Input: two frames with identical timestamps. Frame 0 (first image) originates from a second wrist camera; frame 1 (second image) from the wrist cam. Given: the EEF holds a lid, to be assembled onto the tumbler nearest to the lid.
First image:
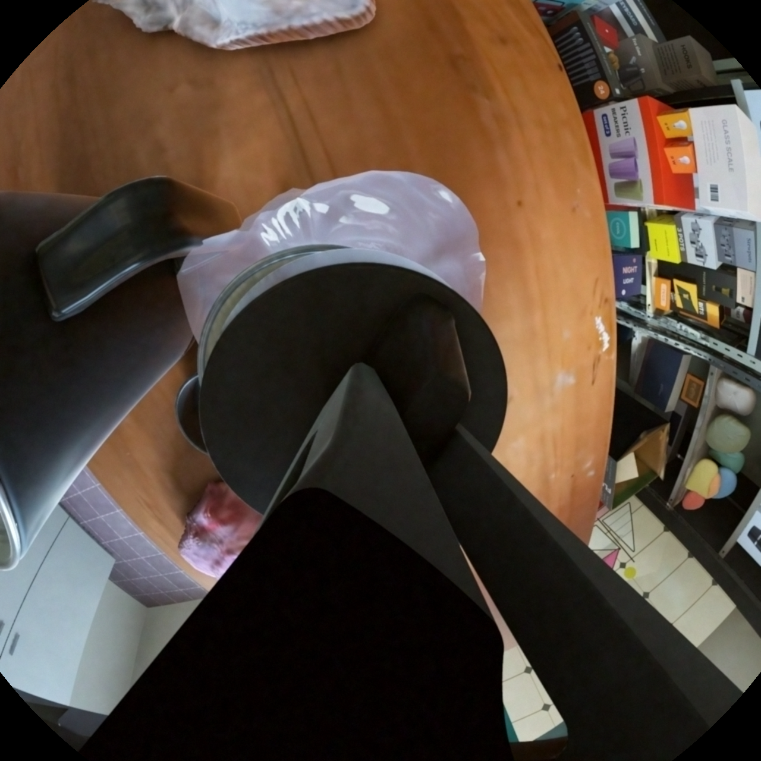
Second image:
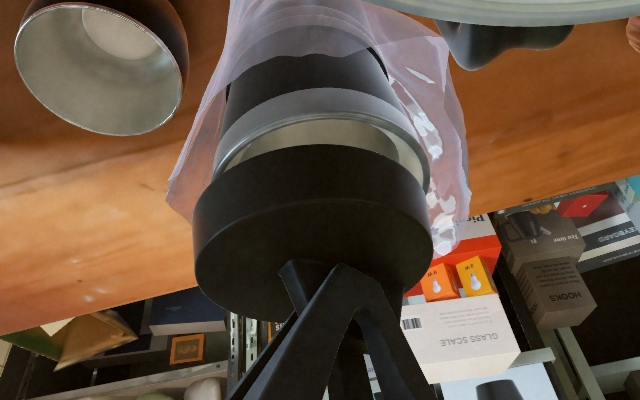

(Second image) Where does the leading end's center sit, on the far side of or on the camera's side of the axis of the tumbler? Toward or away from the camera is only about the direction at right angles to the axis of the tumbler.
far side

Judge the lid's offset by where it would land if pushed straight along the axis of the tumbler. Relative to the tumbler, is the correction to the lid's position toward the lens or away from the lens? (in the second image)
Toward the lens

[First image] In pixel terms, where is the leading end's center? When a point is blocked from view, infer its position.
(352, 397)

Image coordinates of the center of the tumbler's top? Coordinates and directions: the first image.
(322, 378)

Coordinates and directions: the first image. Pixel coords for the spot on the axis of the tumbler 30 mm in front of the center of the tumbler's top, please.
(326, 441)

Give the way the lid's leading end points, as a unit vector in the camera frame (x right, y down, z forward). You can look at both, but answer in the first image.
[-0.18, -0.40, 0.90]

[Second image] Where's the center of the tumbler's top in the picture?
(322, 200)

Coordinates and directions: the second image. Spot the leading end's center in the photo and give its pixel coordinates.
(311, 228)

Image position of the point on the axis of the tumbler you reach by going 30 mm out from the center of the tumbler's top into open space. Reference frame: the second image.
(333, 285)

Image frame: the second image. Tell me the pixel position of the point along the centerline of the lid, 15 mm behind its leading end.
(315, 268)

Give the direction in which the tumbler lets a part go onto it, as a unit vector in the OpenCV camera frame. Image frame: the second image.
[-0.10, -0.77, 0.63]

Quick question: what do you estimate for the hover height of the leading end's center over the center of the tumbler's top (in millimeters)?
5 mm

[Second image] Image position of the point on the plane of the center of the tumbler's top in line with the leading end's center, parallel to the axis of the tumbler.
(310, 215)

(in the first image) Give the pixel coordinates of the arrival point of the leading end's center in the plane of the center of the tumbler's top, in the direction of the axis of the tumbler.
(351, 388)

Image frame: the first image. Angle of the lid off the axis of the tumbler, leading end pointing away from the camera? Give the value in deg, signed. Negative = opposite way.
0

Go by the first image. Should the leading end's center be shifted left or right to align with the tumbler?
left

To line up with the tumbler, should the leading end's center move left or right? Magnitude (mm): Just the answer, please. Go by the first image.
left, 7 mm
